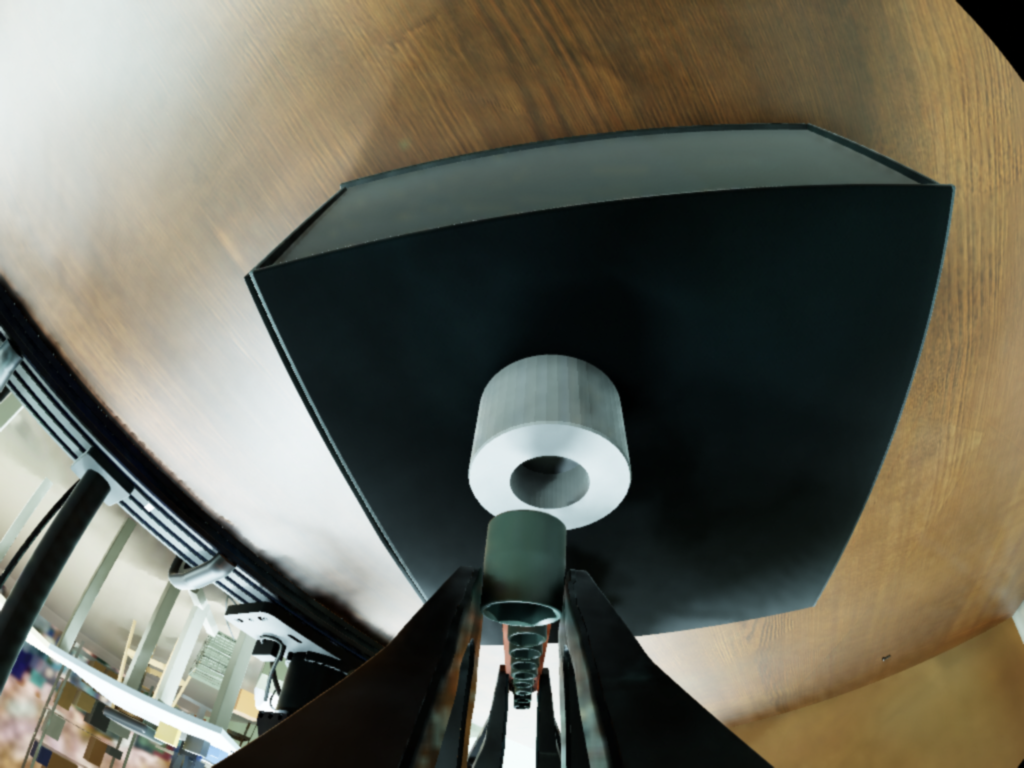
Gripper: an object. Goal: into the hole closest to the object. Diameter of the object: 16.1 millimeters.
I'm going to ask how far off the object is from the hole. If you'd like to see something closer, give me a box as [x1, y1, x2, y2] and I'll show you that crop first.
[420, 360, 710, 650]
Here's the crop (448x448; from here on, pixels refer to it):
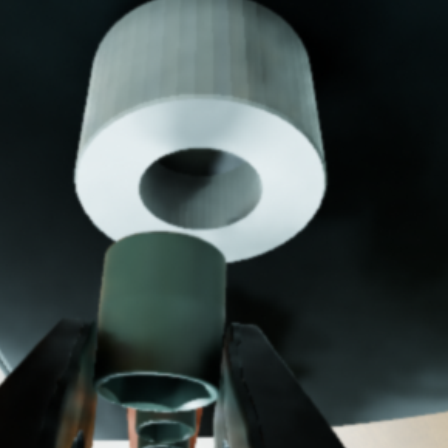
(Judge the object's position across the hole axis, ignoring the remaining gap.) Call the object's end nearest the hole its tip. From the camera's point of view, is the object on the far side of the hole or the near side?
The near side
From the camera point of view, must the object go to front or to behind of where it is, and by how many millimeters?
To behind, 2.5 mm
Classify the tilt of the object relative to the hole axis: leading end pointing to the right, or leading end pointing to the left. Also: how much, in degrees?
Right, 1°
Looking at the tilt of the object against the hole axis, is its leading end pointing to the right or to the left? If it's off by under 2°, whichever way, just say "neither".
neither
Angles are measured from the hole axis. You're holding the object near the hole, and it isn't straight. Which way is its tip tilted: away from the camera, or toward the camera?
toward
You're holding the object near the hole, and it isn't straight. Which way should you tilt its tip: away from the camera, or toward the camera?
away
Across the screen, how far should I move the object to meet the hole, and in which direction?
4.6 mm to the right
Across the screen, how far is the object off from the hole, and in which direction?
4.6 mm to the left
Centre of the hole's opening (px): [200, 191]
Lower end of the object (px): [165, 258]
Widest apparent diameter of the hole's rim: 124 px
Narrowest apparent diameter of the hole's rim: 82 px
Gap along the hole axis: 14.4 mm
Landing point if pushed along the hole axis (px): [169, 179]
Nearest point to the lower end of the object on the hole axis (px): [199, 270]
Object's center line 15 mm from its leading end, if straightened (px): [160, 355]
